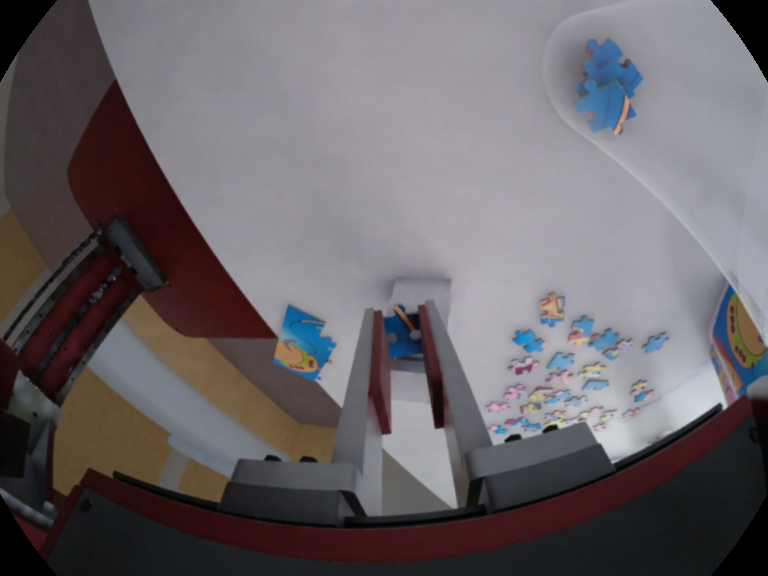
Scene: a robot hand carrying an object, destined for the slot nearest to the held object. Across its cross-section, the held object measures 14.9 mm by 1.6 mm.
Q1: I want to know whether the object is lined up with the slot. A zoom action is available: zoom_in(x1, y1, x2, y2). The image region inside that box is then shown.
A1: zoom_in(370, 280, 480, 390)
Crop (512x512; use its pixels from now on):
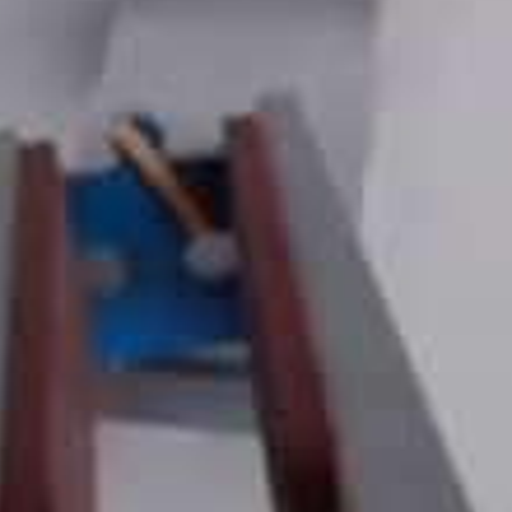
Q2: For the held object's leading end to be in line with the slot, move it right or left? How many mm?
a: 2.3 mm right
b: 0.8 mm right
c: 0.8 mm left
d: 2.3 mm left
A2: a
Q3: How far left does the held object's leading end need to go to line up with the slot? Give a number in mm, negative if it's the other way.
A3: -2.3
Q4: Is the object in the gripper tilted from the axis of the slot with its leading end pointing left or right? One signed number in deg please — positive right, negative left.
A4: 1
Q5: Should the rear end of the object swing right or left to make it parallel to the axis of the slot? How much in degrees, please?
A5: 1° right
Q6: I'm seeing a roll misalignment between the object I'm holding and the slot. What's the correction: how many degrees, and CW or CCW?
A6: 15° CW
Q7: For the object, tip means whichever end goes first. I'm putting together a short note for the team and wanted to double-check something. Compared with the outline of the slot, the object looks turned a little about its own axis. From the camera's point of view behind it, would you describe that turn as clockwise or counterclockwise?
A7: Counterclockwise
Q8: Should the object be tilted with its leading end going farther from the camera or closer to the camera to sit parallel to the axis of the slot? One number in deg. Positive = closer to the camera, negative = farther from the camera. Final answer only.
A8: -14
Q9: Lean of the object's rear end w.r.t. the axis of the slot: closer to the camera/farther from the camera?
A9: Farther
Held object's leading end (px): (168, 347)
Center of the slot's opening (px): (196, 366)
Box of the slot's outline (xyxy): [111, 349, 283, 384]
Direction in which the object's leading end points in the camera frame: [0.15, 0.88, 0.46]
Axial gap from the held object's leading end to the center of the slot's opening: 3.8 mm
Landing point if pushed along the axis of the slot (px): (172, 370)
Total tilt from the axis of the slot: 14°
